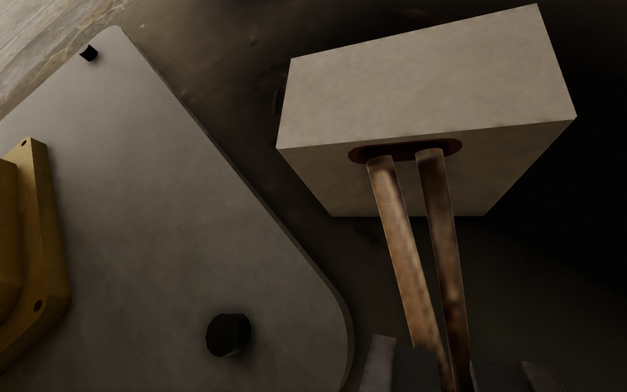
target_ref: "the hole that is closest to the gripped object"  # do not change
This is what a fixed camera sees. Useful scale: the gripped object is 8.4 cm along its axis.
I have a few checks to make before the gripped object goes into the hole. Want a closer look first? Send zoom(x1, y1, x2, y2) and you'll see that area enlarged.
zoom(260, 62, 590, 392)
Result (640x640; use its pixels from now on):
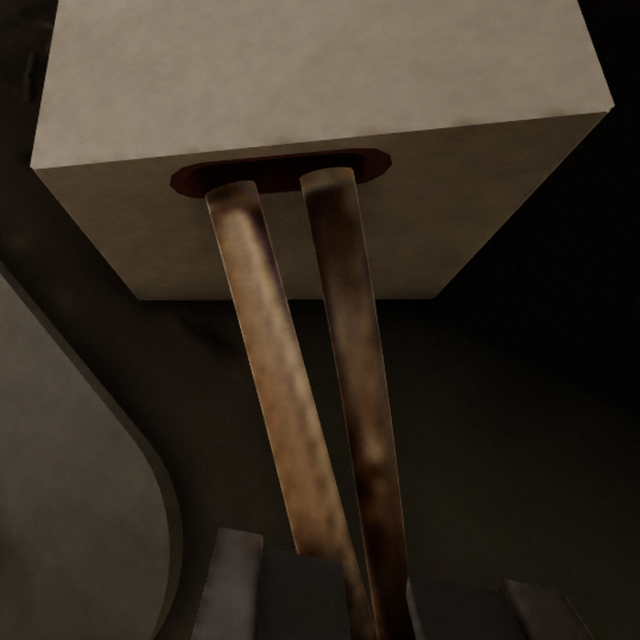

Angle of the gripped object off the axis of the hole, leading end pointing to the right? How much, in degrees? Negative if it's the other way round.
-8

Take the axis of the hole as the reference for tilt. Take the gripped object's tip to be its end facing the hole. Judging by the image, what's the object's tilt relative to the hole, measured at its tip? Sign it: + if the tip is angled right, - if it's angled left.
-8°
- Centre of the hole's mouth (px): [272, 176]
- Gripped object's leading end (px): [274, 178]
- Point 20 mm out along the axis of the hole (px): [277, 296]
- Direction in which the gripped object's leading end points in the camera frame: [-0.05, -0.92, 0.39]
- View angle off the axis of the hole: 59°
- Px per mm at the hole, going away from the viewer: 3.3

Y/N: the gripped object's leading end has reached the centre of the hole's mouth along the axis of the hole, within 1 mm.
Yes
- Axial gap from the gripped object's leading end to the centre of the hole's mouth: 1 mm
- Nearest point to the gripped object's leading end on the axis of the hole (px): [272, 179]
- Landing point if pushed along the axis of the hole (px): [274, 175]
